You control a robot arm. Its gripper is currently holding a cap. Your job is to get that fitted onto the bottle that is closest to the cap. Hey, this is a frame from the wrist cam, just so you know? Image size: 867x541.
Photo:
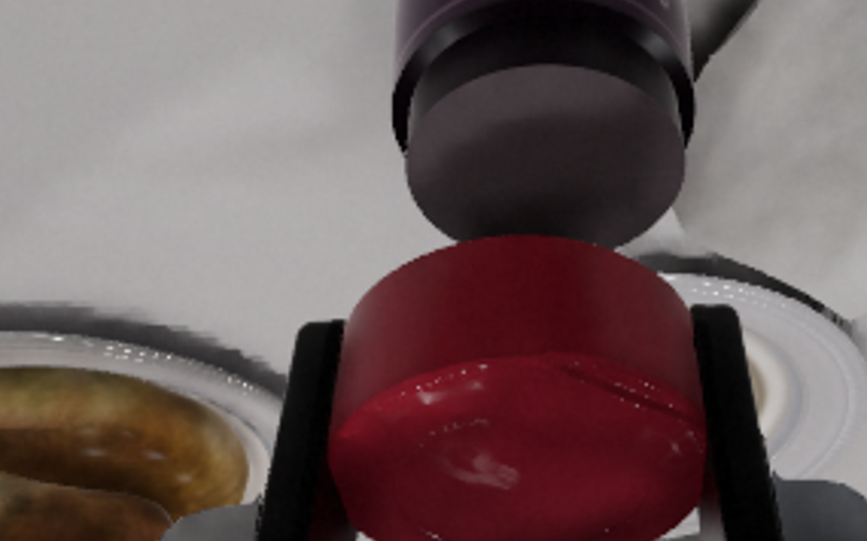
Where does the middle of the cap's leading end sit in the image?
(522, 357)
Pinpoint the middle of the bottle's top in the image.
(547, 173)
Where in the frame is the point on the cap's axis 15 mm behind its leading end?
(522, 448)
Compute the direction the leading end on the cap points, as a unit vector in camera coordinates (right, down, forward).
[-0.07, -0.69, 0.72]
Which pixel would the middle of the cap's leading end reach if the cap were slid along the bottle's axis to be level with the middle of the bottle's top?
(520, 220)
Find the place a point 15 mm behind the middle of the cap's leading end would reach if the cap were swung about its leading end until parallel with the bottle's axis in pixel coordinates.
(523, 451)
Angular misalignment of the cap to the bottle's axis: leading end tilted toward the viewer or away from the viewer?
away
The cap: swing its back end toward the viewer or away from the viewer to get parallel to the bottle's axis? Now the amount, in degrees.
3 degrees away
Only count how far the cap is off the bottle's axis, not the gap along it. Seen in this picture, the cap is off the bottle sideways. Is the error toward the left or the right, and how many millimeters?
Toward the left, 4.2 mm
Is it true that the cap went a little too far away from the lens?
Yes
